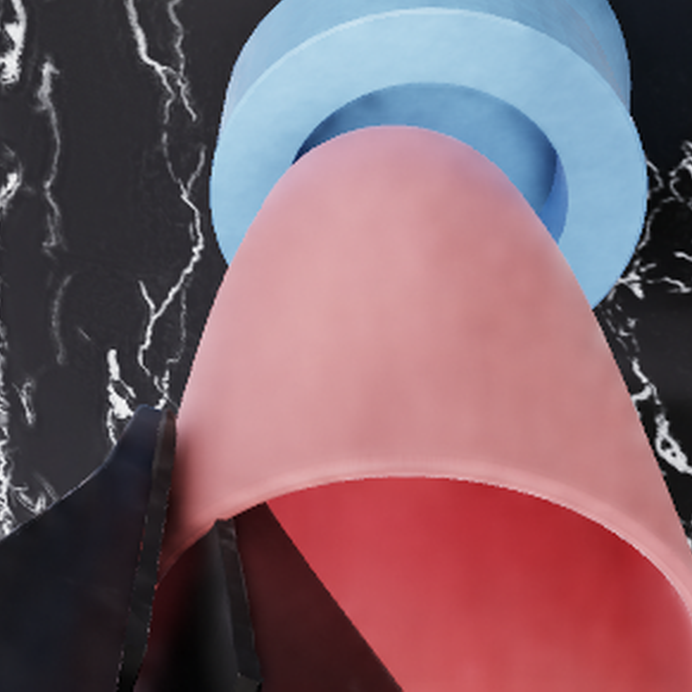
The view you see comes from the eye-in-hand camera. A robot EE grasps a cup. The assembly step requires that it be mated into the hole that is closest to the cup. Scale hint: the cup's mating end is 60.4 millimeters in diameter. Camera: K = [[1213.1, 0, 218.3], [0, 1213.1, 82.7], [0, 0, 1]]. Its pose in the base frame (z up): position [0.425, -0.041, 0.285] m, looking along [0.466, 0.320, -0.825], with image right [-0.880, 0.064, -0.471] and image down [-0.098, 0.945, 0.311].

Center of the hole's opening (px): (424, 206)
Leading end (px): (391, 227)
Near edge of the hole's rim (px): (416, 82)
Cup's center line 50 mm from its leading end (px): (400, 390)
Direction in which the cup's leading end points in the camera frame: [0.10, -0.46, 0.88]
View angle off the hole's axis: 33°
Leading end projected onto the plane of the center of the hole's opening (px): (390, 194)
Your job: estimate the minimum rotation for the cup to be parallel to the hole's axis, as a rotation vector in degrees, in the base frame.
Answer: [0, 0, 0]
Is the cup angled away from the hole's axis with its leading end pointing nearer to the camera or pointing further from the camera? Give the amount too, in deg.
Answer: 0°
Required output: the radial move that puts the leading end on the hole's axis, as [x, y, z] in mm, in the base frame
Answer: [-6.6, 3.1, -3.2]
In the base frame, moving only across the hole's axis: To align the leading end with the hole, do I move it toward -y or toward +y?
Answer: +y
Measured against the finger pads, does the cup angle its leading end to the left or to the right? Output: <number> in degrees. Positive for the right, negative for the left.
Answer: 0
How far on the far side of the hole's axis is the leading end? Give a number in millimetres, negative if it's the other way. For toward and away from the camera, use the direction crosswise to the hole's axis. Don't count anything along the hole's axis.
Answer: -4
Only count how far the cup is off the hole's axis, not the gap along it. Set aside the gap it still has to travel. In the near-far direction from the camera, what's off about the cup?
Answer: It's too near the camera.
